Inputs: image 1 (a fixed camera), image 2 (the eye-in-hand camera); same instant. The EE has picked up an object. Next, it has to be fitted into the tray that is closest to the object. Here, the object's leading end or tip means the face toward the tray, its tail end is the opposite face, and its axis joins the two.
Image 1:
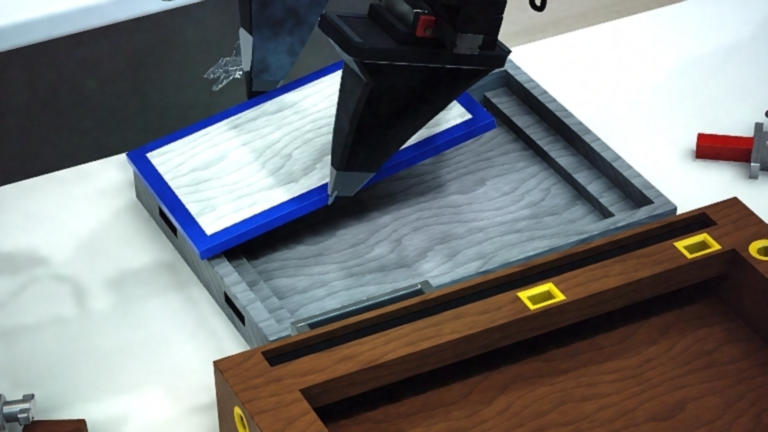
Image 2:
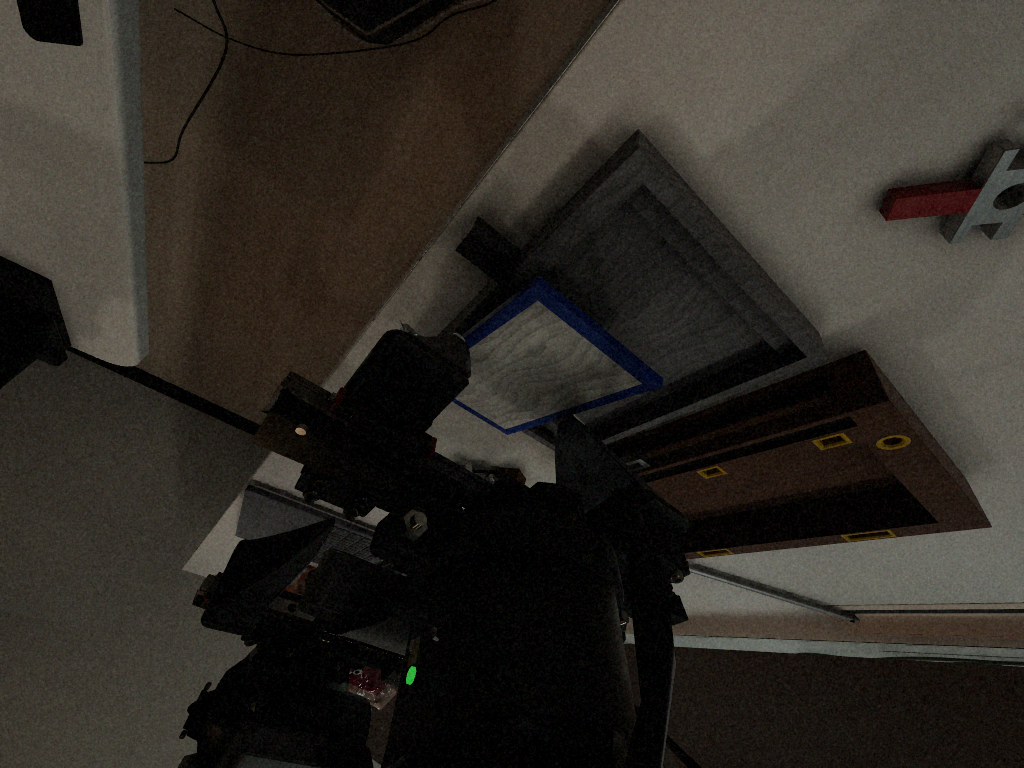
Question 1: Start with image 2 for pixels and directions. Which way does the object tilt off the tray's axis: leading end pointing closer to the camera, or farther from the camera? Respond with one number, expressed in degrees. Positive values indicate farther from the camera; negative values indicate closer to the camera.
-7
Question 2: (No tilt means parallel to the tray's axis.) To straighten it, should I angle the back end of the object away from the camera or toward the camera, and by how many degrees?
Toward the camera, 7 degrees
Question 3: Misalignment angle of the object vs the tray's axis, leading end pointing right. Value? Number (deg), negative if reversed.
6
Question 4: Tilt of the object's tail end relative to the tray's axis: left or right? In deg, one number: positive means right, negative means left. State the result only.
-6
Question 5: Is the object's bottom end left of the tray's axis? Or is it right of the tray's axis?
Left
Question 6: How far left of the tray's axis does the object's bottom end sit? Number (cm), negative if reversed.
3.5
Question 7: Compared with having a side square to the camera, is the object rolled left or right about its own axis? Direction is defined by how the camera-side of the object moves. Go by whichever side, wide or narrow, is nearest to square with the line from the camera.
Right
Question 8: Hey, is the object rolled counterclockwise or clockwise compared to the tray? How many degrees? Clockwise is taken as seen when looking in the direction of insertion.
Clockwise, 1°
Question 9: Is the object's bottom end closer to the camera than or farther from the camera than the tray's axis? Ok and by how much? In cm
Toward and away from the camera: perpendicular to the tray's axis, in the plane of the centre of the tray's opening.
Farther, 0.4 cm
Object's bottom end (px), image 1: [309, 146]
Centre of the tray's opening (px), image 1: [401, 186]
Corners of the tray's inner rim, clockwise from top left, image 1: [155, 170], [505, 68], [656, 203], [278, 326]
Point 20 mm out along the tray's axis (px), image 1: [400, 140]
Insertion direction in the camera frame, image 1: [0.03, 0.82, 0.57]
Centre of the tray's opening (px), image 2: [592, 365]
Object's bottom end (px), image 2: [520, 373]
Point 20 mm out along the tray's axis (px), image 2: [589, 396]
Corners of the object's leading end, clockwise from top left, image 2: [415, 371], [539, 274], [664, 378], [509, 428]
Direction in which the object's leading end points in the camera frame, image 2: [0.30, -0.81, 0.50]
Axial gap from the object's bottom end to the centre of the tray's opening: 1.0 cm
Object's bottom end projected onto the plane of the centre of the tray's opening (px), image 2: [523, 359]
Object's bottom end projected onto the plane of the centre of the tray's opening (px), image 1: [311, 169]
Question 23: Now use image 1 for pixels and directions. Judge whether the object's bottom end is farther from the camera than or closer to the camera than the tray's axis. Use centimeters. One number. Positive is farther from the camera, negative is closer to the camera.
1.4
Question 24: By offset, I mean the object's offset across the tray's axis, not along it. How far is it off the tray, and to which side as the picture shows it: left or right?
33 mm to the left
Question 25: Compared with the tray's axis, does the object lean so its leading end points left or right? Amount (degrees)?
Right, 8°
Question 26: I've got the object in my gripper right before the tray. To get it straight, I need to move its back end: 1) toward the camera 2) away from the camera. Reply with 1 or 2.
2
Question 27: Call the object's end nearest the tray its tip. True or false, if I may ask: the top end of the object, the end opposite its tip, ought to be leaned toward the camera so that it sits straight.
False
